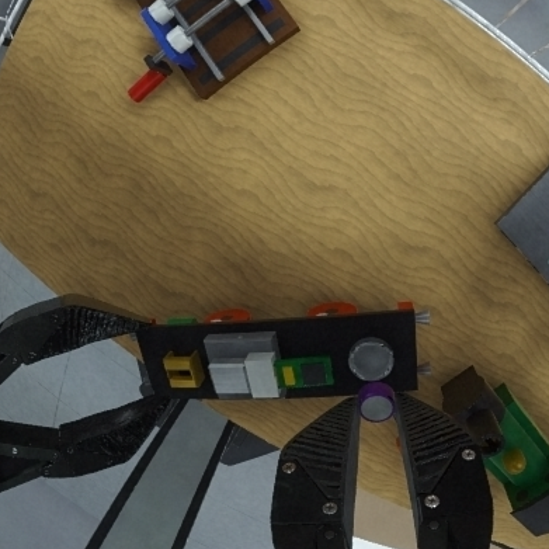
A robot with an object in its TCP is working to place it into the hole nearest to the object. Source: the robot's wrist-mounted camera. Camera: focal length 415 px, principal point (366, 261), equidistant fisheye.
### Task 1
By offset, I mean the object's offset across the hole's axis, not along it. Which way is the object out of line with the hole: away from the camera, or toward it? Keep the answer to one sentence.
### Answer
It is out of line away from the camera.

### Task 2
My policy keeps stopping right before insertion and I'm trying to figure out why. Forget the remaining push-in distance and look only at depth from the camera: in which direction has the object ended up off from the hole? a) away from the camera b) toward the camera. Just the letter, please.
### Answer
a

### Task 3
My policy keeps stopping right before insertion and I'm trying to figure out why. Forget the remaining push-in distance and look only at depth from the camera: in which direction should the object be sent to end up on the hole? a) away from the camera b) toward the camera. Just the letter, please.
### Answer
b

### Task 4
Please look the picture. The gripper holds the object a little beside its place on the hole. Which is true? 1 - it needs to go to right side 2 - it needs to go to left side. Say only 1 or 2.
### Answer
2

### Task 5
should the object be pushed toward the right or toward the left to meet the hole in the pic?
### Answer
toward the left
